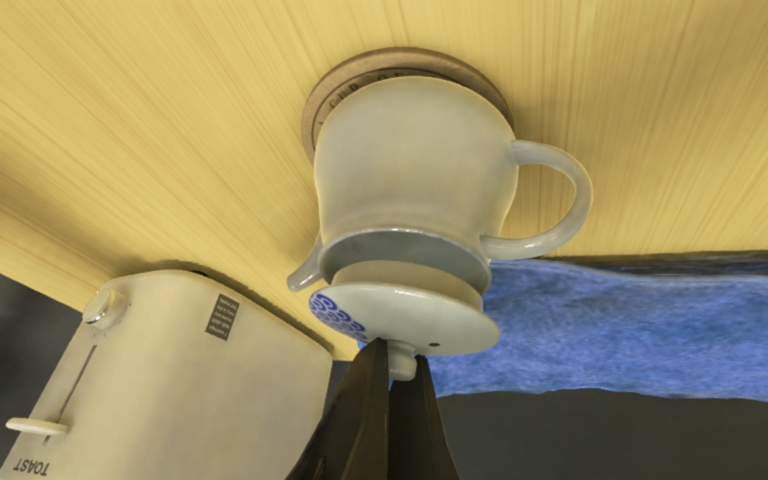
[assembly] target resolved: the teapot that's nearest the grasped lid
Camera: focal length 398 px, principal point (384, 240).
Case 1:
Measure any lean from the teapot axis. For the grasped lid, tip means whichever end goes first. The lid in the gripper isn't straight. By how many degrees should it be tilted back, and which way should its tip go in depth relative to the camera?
4°, tip away from the camera
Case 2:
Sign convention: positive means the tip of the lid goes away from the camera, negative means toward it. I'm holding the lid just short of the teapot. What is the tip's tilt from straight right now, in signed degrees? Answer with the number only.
-4
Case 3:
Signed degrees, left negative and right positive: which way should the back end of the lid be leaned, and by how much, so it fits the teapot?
+3°
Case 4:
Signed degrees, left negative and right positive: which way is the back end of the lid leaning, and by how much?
-3°
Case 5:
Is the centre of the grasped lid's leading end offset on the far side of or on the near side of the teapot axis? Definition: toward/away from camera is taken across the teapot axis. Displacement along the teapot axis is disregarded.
near side
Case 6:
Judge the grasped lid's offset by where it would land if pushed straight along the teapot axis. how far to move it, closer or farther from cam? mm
farther, 2.1 mm
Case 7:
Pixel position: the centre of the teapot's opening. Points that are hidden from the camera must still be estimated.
(402, 278)
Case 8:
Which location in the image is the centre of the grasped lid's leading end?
(406, 293)
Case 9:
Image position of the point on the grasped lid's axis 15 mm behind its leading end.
(399, 335)
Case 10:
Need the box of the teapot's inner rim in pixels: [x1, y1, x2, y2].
[322, 232, 484, 312]
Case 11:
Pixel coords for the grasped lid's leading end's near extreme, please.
(410, 260)
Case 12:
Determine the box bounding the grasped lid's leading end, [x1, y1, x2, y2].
[334, 258, 483, 319]
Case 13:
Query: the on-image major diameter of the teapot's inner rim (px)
163
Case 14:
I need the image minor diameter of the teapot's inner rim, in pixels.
77
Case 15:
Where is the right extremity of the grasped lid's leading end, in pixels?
(481, 306)
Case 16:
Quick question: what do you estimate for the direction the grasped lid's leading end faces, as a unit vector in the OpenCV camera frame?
[0.18, -0.86, 0.48]
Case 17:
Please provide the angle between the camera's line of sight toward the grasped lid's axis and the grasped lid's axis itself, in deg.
69
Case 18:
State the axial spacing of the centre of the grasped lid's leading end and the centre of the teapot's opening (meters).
0.0066
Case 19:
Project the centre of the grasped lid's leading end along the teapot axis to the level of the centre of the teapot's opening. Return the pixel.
(408, 276)
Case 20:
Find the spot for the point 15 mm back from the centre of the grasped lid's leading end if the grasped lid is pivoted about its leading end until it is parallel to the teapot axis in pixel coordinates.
(402, 335)
